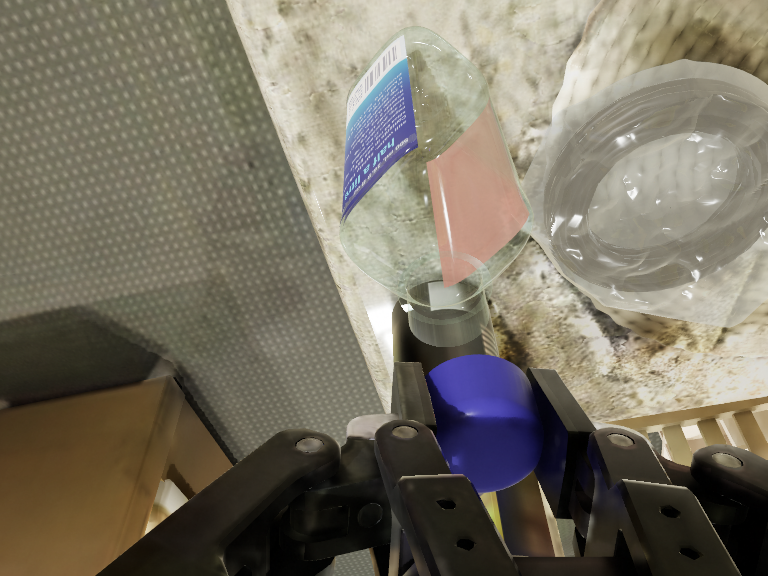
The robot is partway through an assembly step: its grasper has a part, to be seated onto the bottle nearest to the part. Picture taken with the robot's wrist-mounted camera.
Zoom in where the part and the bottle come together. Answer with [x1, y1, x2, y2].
[230, 240, 540, 550]
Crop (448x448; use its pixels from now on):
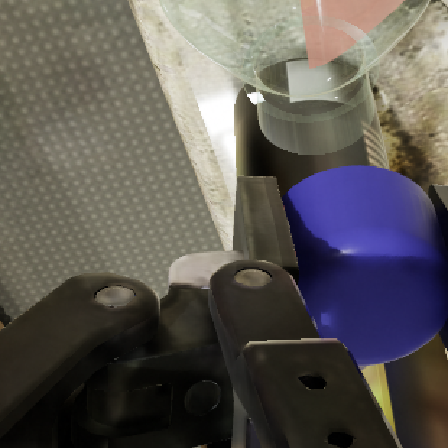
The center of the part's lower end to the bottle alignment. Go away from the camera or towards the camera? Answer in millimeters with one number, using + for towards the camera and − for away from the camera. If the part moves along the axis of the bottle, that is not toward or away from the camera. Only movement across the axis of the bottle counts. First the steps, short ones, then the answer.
Leading end at (351, 231), bottle at (316, 114)
Gap along the axis ≈ 37.4 mm
Pushed straight on, it lands at (328, 93)
Its miss has a component of 19.8 px towards the camera
Scale that way ≈ 3.34 px/mm
Offset = 19.8 / 3.34 = 5.9 mm
Answer: -5.9
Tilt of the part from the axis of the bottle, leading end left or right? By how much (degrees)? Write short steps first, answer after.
Leading end at (351, 231)
20 mm back along its center line: (367, 314)
If it were straight, that would be at (366, 326)
The difference has a component of 2.4 px right
At about 6.09 px/mm, that's 2.4 / 6.09 = 0.4 mm
Its tail end leans asin(0.4 / 20) = 1° that way, so its leading end points left
Answer: 1 deg left
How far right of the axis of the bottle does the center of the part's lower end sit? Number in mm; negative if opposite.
3.3
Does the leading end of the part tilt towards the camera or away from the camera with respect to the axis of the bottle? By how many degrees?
9 deg away
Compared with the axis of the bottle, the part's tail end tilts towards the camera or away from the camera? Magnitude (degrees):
9 deg towards
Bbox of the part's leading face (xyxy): [265, 164, 436, 292]
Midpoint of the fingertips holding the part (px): (347, 228)
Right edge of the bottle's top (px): (375, 106)
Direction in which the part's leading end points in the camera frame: [-0.01, -0.53, 0.85]
